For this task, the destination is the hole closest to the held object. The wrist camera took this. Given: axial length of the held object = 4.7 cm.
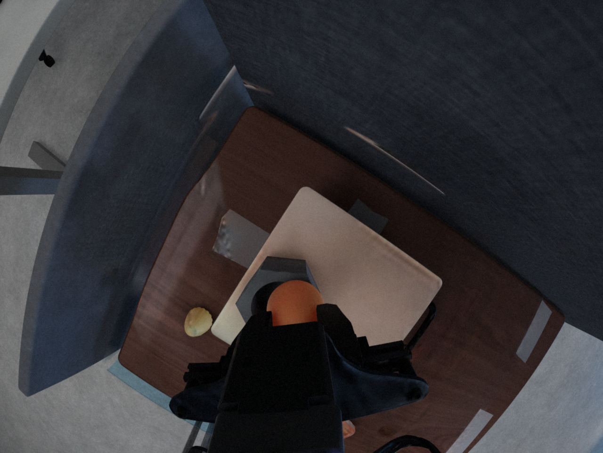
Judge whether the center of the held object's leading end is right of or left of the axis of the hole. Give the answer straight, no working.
right

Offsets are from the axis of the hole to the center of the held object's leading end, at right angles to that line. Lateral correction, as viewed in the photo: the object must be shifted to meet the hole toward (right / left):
Left

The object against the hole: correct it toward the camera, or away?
away

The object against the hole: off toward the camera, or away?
toward the camera

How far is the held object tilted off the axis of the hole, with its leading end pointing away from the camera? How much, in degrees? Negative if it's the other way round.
0

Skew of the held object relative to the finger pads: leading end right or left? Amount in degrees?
1 deg left
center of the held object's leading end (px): [296, 307]
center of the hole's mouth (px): [279, 309]
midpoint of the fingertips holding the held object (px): [295, 322]
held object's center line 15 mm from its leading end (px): [296, 316]
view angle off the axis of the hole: 21 deg
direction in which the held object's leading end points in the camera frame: [-0.01, -0.09, 1.00]
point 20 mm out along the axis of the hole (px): [277, 321]
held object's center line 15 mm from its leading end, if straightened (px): [296, 316]
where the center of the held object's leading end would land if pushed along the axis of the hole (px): [296, 306]
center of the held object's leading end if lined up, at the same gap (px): [279, 310]
